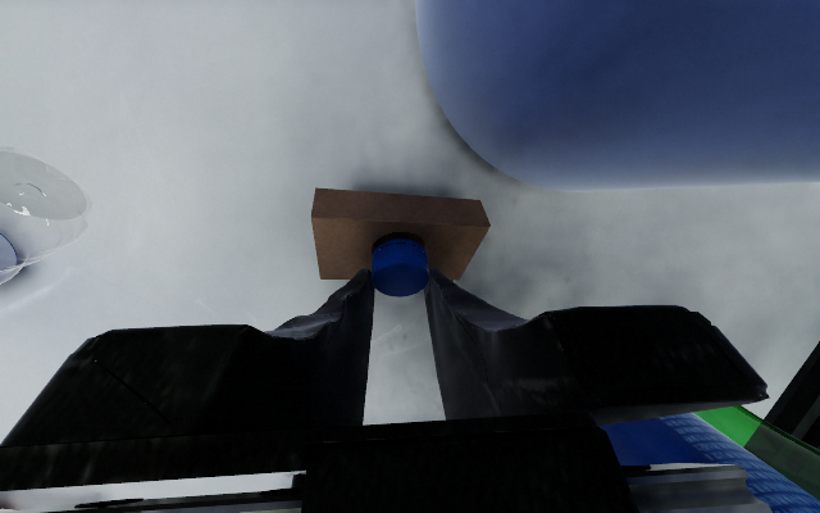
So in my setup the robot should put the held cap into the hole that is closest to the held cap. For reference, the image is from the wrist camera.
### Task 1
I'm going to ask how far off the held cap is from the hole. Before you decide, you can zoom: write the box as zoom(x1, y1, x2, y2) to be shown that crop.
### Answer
zoom(320, 190, 450, 320)
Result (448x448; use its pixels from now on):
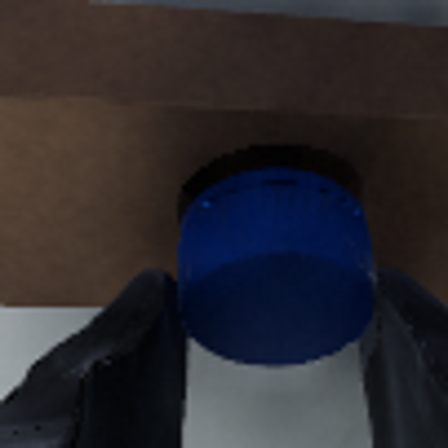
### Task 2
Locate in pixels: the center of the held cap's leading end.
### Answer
[275, 235]
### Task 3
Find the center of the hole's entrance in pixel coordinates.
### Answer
[272, 209]
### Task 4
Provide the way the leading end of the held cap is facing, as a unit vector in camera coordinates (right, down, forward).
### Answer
[-0.05, -0.74, 0.67]
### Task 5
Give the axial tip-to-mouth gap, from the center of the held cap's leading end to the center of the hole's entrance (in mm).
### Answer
4.9
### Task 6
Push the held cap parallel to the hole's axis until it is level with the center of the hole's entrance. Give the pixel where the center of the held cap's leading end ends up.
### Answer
[272, 211]
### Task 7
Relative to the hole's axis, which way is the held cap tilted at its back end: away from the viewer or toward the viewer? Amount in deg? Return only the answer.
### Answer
4.6 degrees toward
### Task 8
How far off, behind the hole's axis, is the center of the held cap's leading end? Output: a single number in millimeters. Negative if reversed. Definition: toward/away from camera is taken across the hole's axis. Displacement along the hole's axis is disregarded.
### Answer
+0.5
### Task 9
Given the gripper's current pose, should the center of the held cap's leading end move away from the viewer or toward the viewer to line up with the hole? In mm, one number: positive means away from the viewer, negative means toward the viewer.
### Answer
-0.5
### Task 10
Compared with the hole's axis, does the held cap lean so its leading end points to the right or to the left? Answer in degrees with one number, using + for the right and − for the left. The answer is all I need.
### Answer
+3.0
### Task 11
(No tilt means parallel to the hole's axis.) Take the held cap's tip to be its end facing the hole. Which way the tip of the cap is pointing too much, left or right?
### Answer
It points too much to the right.
